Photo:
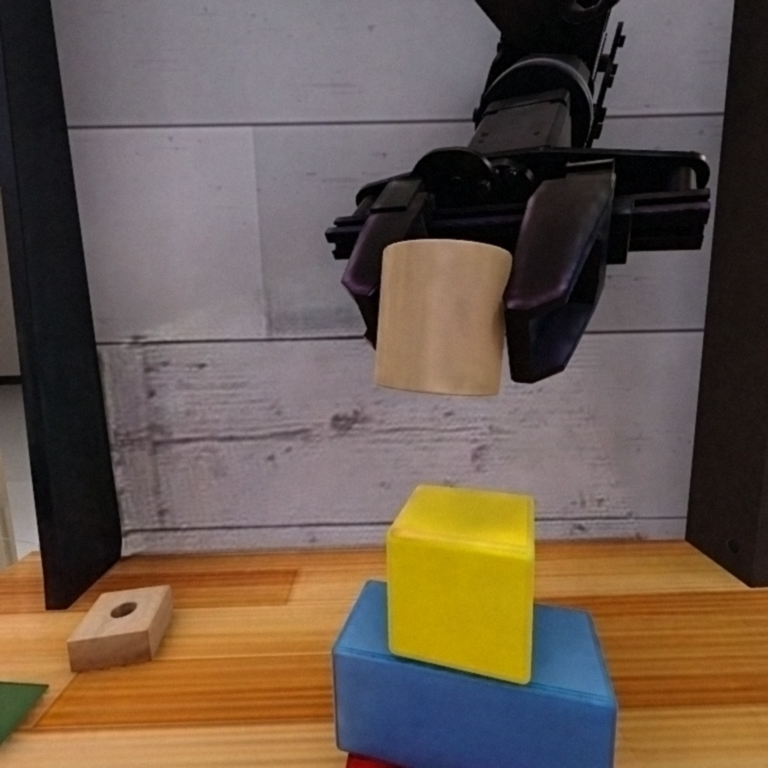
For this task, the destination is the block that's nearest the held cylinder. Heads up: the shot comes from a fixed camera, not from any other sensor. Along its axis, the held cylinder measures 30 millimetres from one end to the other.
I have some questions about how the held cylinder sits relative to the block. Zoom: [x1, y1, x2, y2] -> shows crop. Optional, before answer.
[240, 220, 670, 650]
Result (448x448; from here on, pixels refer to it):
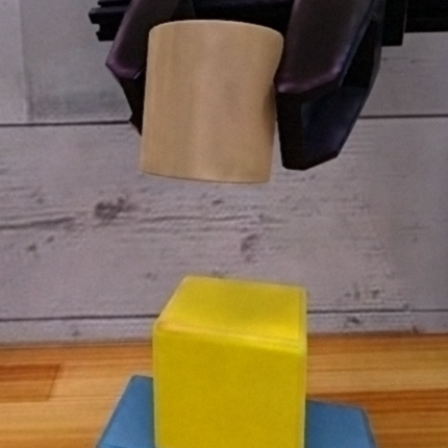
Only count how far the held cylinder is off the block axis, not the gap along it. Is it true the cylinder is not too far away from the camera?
No
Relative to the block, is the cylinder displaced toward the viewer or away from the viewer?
Away from the viewer
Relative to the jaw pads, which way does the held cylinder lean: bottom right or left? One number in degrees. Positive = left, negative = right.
0
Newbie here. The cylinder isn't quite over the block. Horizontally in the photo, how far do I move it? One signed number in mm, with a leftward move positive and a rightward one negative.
-6.9 mm
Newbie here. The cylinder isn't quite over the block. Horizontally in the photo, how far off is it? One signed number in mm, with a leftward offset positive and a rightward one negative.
+6.9 mm
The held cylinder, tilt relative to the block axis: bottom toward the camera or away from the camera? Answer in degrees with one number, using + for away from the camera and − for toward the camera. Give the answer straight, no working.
-5
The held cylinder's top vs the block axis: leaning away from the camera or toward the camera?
away
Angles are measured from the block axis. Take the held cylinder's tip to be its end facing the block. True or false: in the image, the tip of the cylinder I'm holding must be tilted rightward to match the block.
True
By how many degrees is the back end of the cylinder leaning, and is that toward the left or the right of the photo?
5°, toward the right.
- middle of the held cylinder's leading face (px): (203, 175)
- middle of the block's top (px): (235, 303)
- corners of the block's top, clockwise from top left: (184, 272), (306, 285), (307, 346), (150, 324)
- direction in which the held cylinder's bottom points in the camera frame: [-0.07, 0.99, 0.09]
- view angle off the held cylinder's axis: 85°
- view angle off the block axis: 65°
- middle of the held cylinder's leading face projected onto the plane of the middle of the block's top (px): (204, 297)
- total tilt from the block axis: 7°
